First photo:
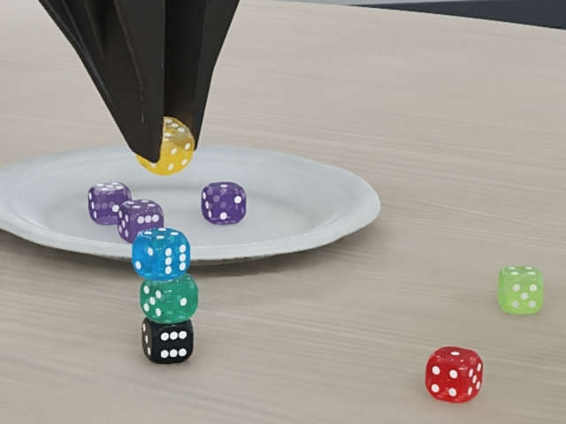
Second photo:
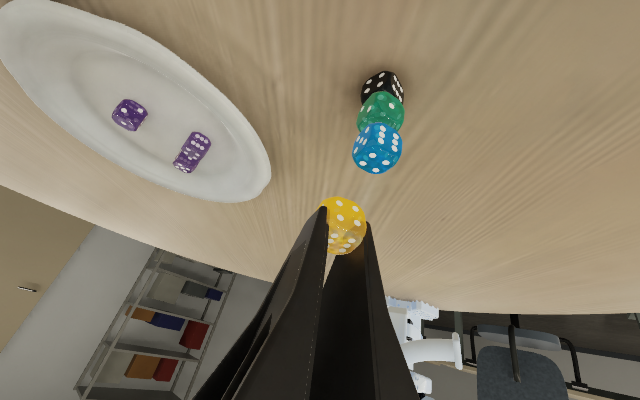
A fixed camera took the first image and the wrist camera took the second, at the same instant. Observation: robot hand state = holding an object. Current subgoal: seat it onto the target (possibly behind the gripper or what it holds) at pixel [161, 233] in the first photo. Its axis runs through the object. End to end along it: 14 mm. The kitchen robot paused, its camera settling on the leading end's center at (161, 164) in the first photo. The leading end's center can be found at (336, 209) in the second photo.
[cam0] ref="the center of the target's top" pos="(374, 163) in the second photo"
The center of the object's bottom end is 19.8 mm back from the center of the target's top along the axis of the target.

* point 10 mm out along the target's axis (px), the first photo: (161, 203)
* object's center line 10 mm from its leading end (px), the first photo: (166, 138)
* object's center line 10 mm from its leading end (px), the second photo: (338, 233)
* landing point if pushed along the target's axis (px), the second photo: (346, 165)
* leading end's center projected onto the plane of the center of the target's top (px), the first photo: (160, 223)
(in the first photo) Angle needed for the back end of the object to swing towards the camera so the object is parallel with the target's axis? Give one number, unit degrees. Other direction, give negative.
-17
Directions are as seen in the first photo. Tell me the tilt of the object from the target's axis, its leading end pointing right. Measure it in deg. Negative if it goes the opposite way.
-8
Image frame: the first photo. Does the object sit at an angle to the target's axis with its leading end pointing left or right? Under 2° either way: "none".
left
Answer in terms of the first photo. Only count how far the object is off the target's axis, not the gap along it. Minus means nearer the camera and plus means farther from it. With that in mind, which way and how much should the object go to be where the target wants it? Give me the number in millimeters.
-11 mm
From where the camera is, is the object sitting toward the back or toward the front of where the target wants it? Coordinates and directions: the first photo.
back
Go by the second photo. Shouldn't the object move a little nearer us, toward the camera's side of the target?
Yes
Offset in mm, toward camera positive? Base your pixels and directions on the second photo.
-4 mm
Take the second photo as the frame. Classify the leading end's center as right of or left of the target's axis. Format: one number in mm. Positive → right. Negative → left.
-10
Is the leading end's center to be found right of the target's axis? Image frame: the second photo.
no
